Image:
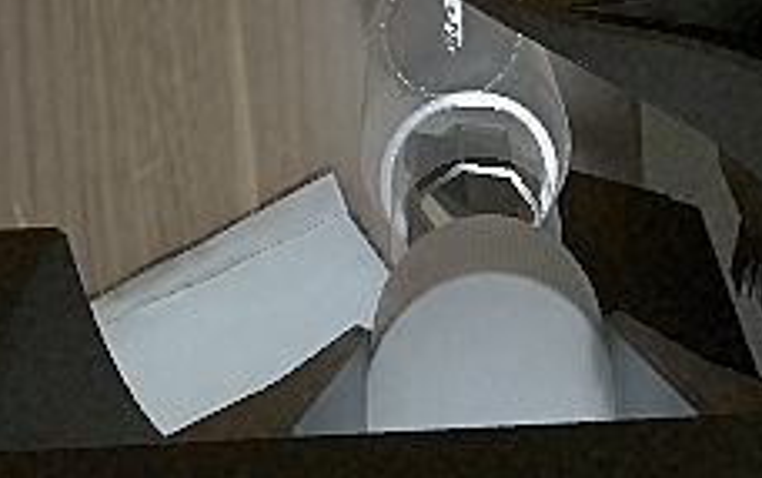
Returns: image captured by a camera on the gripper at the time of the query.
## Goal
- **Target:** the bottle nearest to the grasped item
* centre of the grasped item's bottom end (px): (487, 338)
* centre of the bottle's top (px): (474, 227)
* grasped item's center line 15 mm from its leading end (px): (490, 399)
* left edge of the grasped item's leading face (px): (372, 354)
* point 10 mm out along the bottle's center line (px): (479, 267)
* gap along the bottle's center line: 25.4 mm
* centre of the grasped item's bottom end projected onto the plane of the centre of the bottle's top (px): (475, 227)
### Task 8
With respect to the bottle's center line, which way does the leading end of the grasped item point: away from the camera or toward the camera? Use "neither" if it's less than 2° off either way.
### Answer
away
